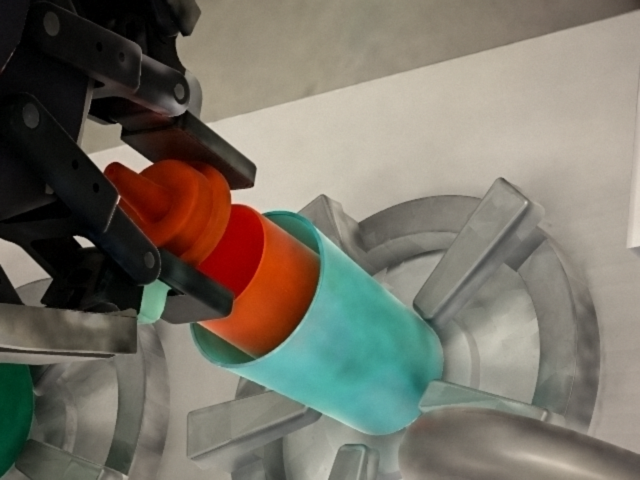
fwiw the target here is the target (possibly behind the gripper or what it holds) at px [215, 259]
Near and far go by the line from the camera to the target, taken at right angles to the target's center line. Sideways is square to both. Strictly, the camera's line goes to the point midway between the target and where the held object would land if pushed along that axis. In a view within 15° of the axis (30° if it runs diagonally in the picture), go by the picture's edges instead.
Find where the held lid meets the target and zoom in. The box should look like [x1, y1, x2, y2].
[80, 100, 340, 360]
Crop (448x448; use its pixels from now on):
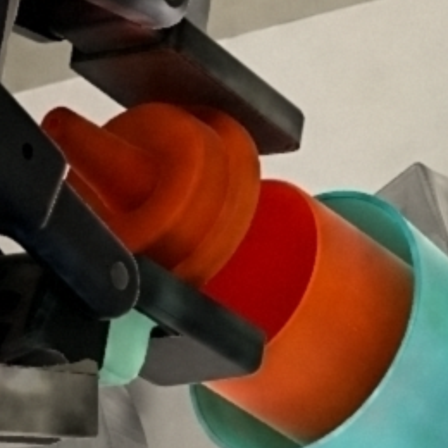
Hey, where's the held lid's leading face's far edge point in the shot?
(106, 170)
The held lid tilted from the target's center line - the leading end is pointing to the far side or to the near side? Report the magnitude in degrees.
3 deg to the far side
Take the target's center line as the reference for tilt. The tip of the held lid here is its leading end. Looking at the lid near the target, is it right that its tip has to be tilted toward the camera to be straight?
Yes
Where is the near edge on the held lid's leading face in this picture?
(235, 253)
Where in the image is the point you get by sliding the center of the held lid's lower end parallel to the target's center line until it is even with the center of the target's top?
(240, 256)
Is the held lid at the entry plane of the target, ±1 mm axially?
no
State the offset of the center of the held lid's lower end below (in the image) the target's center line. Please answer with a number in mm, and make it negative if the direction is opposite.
-3.0
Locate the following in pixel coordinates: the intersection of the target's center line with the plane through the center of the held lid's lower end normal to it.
(162, 229)
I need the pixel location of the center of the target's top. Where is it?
(234, 274)
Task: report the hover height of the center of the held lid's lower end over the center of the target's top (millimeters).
17.7
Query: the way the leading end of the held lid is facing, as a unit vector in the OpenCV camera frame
[0.53, 0.44, 0.72]
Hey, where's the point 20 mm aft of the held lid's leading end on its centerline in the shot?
(93, 152)
